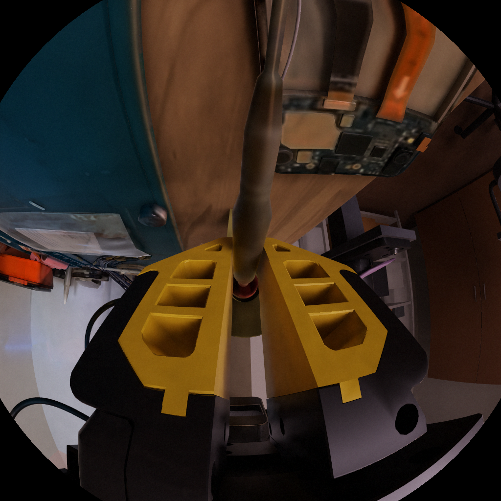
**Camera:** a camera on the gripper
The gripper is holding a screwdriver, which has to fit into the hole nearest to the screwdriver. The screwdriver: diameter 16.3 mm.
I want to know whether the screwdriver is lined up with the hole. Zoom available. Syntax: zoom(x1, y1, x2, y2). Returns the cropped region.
zoom(180, 230, 280, 330)
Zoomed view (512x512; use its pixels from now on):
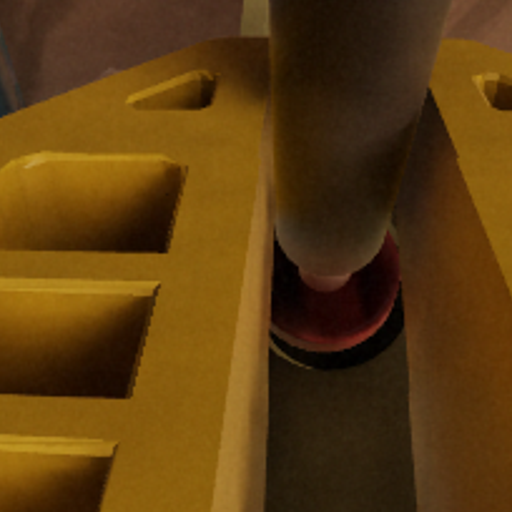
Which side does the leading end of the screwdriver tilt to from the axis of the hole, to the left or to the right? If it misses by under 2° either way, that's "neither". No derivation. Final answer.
left
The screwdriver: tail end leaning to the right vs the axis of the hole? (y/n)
yes
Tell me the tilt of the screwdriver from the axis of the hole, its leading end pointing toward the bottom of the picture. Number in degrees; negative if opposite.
10
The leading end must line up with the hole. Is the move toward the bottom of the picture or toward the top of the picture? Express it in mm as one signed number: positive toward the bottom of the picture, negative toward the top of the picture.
0
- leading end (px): (323, 282)
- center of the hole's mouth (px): (328, 283)
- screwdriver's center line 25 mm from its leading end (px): (332, 208)
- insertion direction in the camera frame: [0.03, 0.26, 0.96]
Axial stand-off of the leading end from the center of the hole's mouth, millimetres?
Can't tell exactly from nearly end-on: about 1 to 14 mm. A look from the side would settle it.
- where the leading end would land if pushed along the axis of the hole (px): (325, 285)
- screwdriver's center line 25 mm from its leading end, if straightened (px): (305, 255)
